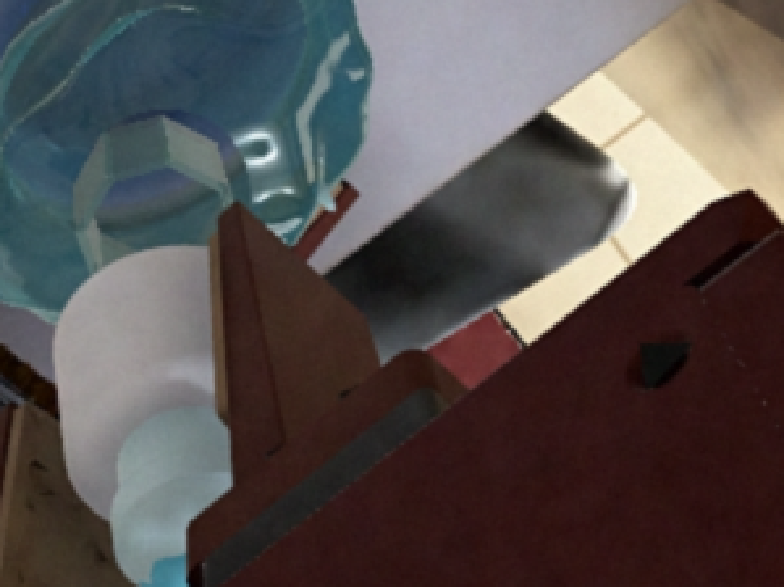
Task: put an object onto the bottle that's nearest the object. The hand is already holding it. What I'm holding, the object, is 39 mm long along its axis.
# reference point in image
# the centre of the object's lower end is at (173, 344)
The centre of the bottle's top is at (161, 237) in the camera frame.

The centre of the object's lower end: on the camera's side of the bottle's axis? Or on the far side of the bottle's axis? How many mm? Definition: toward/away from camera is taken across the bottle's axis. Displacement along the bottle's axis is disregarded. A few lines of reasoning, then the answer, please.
Leading end at (173, 344), bottle at (161, 237)
Gap along the axis ≈ 36.8 mm
Pushed straight on, it lands at (158, 235)
Its miss has a component of 2.4 px towards the camera
Scale that way ≈ 6.14 px/mm
Offset = 2.4 / 6.14 = 0.4 mm
Answer: 0.4 mm to the camera's side
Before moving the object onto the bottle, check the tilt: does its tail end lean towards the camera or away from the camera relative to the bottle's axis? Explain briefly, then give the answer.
Leading end at (173, 344)
30 mm back along its center line: (204, 504)
If it were straight, that would be at (191, 462)
The difference has a component of 46.8 px away from the camera
At about 7.5 px/mm, that's 46.8 / 7.5 = 6.2 mm
Its tail end leans asin(6.2 / 30) = 12° that way, so its leading end points towards the camera
Answer: away
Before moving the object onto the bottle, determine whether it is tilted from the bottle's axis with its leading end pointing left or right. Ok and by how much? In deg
2° left
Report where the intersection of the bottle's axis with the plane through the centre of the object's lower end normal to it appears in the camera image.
(177, 346)
